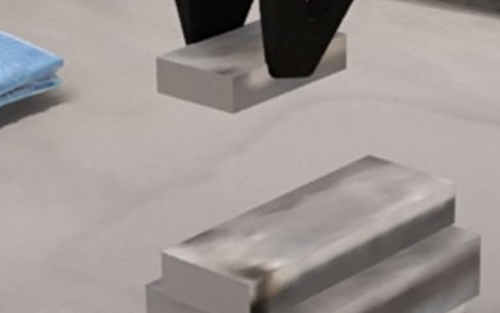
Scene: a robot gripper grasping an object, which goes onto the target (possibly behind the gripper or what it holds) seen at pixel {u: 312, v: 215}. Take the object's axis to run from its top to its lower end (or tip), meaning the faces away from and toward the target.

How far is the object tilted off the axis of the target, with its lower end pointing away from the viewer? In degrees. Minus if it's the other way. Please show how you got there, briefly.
If it were straight, the object would be seen about 69° from end-on
It's seen about 71° from end-on
Its top leans 71 - 69 = 2° away from the viewer, so its lower end points toward the viewer
Answer: -2
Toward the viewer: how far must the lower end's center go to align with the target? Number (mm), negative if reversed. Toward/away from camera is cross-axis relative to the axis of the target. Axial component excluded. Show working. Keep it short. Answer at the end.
Lower end at [252, 80], target at [312, 215]
Gap along the axis ≈ 34.2 mm
Pushed straight on, it lands at [255, 207]
Its miss has a component of 9.4 px away from the viewer
Scale that way ≈ 1.62 px/mm
Offset = 9.4 / 1.62 = 5.8 mm
Answer: +5.8
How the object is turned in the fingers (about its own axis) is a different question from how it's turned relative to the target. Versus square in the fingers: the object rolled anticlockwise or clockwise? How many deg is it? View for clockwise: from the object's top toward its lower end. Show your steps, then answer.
Across its lower end, its midline runs from [215, 70] to [291, 90]
Square in the fingers, that would run from [216, 70] to [290, 91]
So it's rolled about 1° anticlockwise
Answer: Anticlockwise, 1 degree
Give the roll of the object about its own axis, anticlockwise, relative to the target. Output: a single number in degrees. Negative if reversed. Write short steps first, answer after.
Across its lower end, its midline runs from [215, 70] to [291, 90]
Matched to the target, that would run from [216, 70] to [290, 91]
So it's rolled about 1° anticlockwise
Answer: +1
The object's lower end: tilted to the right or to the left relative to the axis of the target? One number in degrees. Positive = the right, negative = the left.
-1
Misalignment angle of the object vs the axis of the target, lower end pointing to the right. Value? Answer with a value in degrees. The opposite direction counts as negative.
-1
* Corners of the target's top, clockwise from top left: [159, 251], [368, 154], [456, 181], [248, 285]
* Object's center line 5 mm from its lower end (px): [252, 61]
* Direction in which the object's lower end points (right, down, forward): [0.03, 0.92, 0.40]
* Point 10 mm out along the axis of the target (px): [312, 179]
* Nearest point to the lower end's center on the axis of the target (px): [311, 87]
